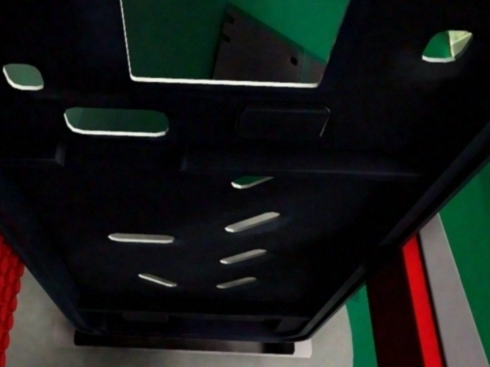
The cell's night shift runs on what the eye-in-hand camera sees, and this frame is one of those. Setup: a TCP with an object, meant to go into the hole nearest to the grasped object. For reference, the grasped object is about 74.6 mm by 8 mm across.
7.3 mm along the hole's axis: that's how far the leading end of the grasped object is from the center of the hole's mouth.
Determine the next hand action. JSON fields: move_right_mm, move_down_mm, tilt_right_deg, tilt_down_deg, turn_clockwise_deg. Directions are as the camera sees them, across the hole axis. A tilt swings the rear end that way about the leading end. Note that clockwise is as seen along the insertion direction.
{"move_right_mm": 0.1, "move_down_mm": 1.8, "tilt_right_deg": 11, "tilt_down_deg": 6, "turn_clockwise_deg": -1}
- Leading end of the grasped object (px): x=192, y=327
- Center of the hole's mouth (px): x=188, y=335
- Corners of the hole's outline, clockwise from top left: x=75, y=315, x=293, y=326, x=294, y=354, x=72, y=345
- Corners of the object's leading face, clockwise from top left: x=92, y=311, x=292, y=319, x=294, y=343, x=90, y=335
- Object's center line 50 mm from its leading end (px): x=195, y=280
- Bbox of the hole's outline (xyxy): [72, 315, 294, 354]
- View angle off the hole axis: 13.1°
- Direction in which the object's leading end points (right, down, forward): [-0.01, 0.43, 0.90]
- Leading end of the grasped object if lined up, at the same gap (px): x=192, y=333
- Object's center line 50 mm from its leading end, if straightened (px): x=234, y=301
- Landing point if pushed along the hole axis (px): x=188, y=330
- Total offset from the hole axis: 2 mm
